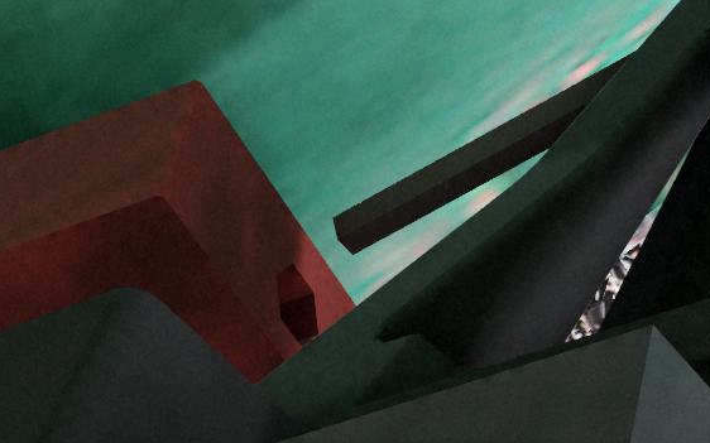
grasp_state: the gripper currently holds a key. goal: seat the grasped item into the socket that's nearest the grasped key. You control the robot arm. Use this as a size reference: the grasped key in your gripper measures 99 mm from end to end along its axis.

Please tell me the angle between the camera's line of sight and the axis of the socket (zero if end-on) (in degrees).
65.5 degrees
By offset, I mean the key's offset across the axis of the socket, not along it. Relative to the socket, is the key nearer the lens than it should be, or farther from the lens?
Farther
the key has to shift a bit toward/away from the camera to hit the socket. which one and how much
toward, 2.1 mm
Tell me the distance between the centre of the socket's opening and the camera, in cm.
20.0 cm
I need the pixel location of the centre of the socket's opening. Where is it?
(297, 305)
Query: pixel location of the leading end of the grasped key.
(347, 233)
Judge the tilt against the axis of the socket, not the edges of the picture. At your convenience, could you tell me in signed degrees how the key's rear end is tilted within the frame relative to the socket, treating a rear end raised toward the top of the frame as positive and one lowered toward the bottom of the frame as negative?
+8.7°
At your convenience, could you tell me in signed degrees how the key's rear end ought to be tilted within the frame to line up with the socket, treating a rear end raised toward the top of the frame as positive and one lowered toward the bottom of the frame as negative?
-8.7°
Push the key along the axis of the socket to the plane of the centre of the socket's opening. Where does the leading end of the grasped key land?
(290, 253)
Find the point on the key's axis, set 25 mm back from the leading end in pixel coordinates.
(536, 129)
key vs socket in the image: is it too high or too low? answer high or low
high
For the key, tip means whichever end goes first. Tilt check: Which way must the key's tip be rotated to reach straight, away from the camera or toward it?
The tip must be rotated 5.6° toward the camera.
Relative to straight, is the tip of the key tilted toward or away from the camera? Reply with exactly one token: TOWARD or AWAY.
AWAY
